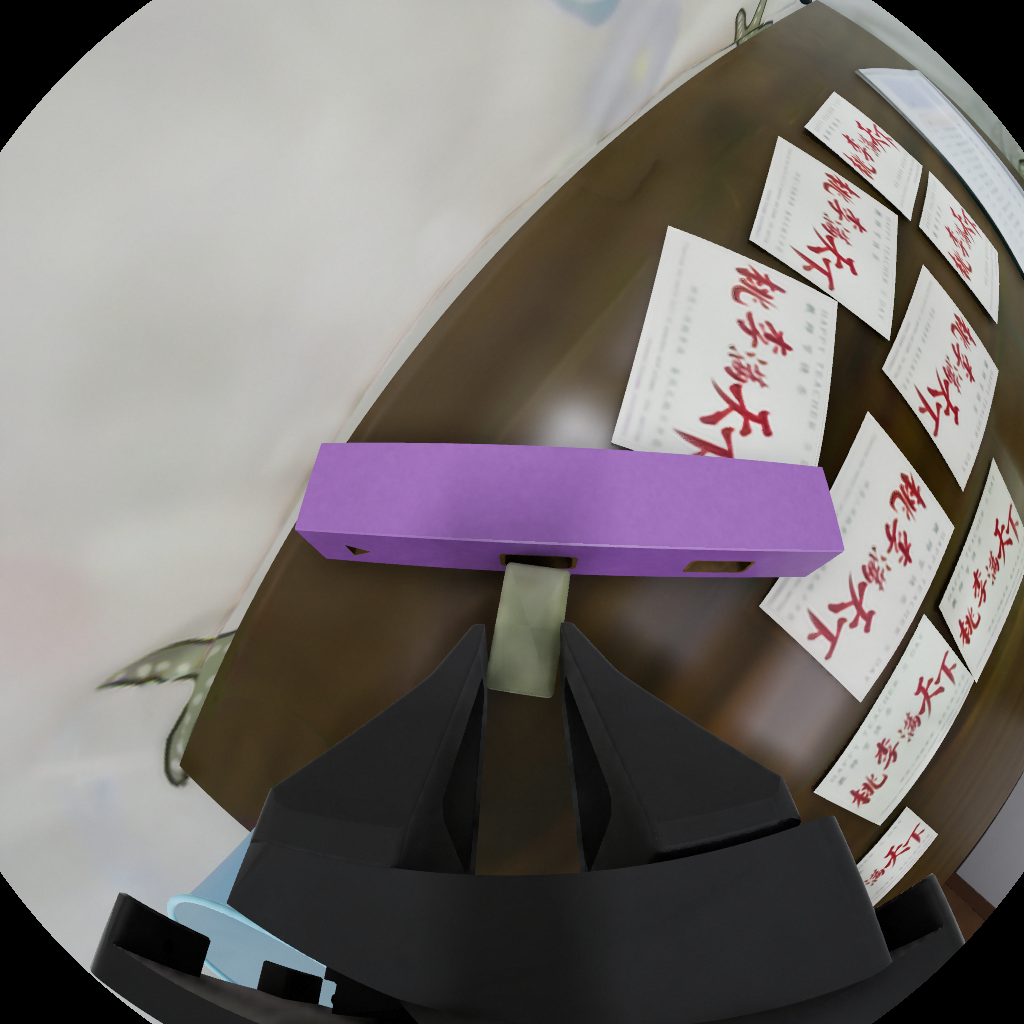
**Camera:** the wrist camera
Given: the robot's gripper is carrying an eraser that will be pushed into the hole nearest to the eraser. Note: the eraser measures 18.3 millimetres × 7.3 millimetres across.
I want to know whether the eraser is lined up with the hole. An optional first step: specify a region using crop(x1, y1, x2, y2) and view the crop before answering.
crop(410, 490, 630, 710)
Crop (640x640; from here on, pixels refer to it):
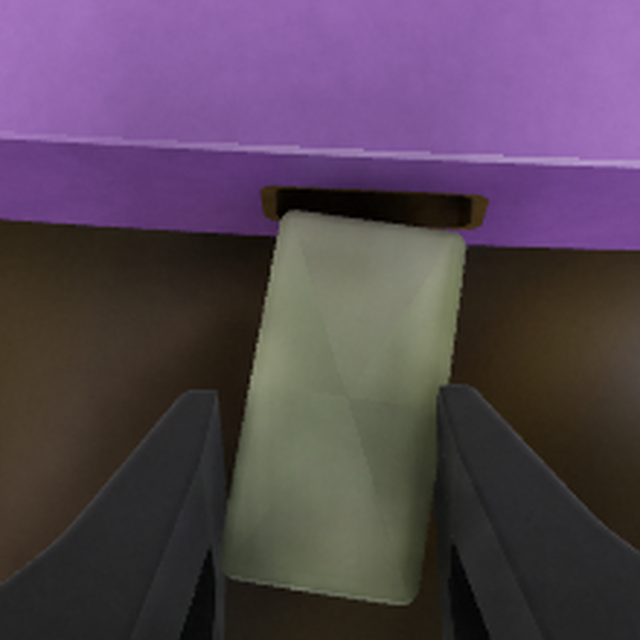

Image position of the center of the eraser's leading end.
(374, 229)

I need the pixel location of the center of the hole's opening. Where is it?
(373, 208)

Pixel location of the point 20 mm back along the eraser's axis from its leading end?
(343, 425)

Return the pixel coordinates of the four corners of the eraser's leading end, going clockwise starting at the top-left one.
(281, 203), (468, 229), (462, 254), (285, 229)

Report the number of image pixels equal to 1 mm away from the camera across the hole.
3.4

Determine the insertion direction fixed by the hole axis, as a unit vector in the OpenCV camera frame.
[0.06, -0.89, 0.45]

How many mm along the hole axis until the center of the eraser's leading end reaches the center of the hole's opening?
3.1 mm

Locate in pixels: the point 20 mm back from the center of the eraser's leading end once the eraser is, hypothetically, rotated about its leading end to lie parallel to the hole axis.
(365, 427)

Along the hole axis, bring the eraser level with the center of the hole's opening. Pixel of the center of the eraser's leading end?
(375, 200)

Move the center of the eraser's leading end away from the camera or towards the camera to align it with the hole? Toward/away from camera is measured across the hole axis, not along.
Away

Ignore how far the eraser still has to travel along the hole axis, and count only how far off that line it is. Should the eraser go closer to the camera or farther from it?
Farther

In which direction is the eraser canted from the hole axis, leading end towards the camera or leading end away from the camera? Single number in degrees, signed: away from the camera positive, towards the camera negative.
1

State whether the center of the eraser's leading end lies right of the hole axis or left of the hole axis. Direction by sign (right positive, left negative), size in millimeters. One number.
0.2

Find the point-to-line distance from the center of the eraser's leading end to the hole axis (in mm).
2.3
